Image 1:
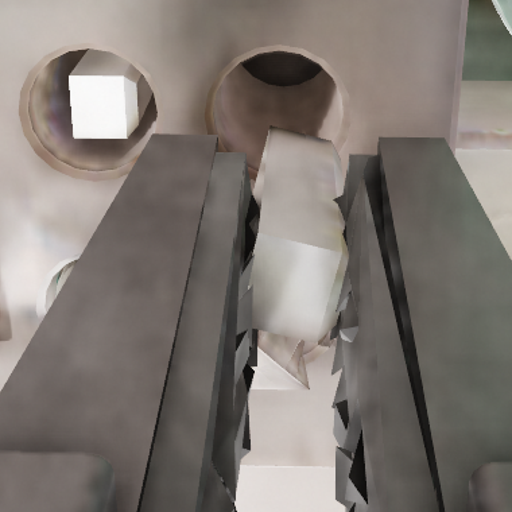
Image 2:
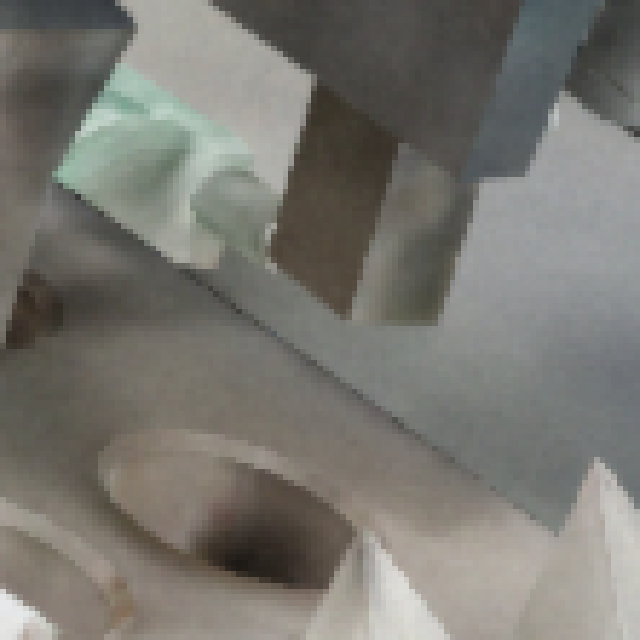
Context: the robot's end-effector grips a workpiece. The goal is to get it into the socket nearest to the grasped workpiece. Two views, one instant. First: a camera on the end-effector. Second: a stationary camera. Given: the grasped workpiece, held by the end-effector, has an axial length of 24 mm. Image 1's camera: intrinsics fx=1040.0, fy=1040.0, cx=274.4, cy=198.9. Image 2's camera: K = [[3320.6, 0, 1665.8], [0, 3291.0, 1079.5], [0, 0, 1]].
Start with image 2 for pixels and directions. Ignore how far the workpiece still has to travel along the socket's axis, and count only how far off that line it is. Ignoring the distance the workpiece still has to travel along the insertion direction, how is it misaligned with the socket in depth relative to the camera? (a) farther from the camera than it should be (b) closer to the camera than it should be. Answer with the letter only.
a
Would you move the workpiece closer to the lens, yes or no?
Yes
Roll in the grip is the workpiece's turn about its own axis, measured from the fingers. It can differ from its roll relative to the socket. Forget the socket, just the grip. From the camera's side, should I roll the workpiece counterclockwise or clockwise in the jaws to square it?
counterclockwise
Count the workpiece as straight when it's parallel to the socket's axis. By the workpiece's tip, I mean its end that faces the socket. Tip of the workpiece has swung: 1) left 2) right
2
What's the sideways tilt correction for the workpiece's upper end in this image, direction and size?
Right, 3°
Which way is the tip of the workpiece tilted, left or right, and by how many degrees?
Right, 3 degrees
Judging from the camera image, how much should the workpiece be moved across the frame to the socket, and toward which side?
1.4 mm toward the left
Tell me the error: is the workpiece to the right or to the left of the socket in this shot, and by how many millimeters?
To the right, 1.4 millimeters
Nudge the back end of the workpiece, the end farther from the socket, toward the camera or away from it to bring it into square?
Toward the camera
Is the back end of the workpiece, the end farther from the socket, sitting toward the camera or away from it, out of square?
Away from it
